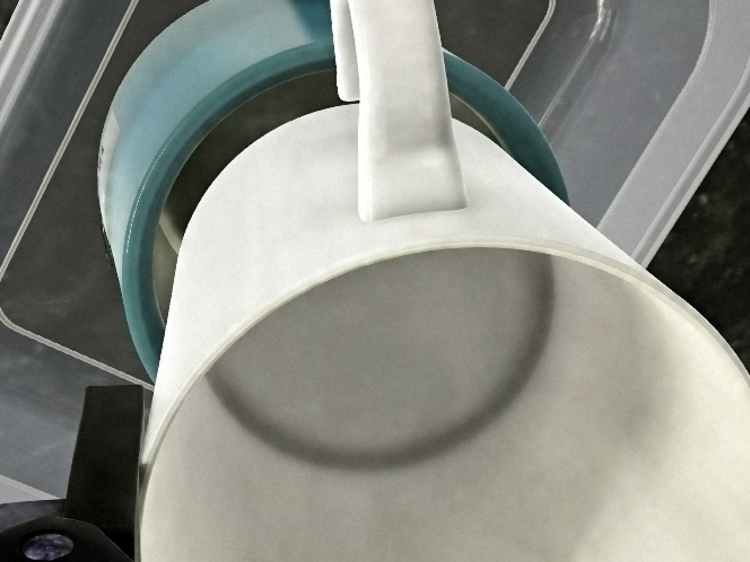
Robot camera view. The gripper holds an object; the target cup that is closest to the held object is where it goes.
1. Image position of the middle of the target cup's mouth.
(353, 272)
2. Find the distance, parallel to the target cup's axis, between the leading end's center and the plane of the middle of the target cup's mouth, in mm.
10.5 mm
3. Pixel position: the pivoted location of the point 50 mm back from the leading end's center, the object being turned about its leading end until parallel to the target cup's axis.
(449, 411)
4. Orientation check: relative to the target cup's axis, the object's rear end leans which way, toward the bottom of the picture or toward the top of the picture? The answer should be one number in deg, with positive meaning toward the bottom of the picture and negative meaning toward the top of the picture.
1.3
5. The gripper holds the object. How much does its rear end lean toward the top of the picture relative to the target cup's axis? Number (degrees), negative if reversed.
-1.3
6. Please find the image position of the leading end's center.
(366, 292)
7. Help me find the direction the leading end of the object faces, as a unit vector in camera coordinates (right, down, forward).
[-0.03, -0.37, 0.93]
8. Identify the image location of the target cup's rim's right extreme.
(557, 264)
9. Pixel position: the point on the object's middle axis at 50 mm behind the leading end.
(411, 420)
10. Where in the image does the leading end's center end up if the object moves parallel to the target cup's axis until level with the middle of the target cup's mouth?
(353, 273)
